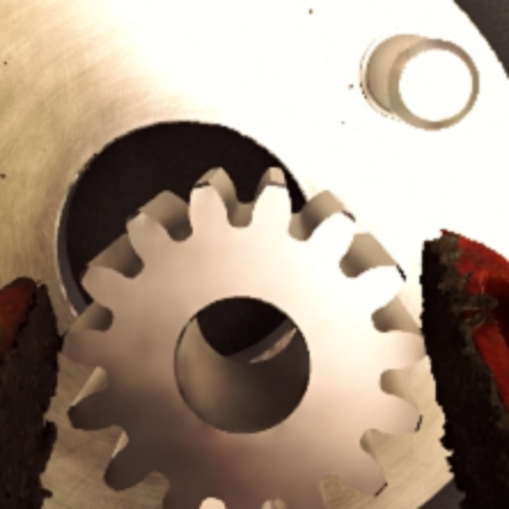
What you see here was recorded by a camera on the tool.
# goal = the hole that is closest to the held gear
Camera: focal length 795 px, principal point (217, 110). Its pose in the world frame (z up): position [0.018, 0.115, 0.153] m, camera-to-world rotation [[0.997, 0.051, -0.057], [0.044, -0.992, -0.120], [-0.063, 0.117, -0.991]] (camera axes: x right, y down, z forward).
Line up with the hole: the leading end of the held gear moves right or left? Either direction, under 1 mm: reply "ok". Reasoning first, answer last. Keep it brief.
Leading end at (247, 310), hole at (185, 251)
Gap along the axis ≈ 36.3 mm
Pushed straight in, it lands at (252, 240)
Its miss has a component of 62.9 px right
Scale that way ≈ 5.22 px/mm
Offset = 62.9 / 5.22 = 12.0 mm
Answer: Left
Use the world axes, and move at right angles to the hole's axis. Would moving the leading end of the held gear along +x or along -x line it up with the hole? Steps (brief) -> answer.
Move right ≈ -12.1 mm, along [0.99, -0.16, 0.00]
Move farther from the camera ≈ 5.0 mm, along [-0.16, -0.99, 0.00]
x: -12.1 × 0.99 + 5.0 × -0.16 = -12.8 mm
Answer: -x
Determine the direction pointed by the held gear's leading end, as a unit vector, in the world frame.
[0.01, -0.12, -0.99]
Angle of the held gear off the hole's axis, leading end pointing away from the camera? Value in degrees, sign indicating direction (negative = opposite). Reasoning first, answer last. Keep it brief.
Leading end at (247, 310)
20 mm back along its center line: (243, 351)
If it were straight, that would be at (243, 371)
The difference has a component of 18.7 px closer to the camera
At about 7.89 px/mm, that's 18.7 / 7.89 = 2.4 mm
Its back end leans asin(2.4 / 20) = 7° that way, so its leading end points farther from the camera
Answer: 7
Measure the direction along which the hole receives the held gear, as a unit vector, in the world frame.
[0.00, 0.00, -1.00]
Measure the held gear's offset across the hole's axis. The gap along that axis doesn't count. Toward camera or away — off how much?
5.0 mm toward the camera.
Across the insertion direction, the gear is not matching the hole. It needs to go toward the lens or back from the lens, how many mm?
Back from the lens, 5.0 mm.
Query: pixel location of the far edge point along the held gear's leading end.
(216, 452)
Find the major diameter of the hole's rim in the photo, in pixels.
263 px
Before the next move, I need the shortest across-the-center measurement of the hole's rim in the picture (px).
253 px
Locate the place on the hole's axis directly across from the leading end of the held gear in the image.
(160, 324)
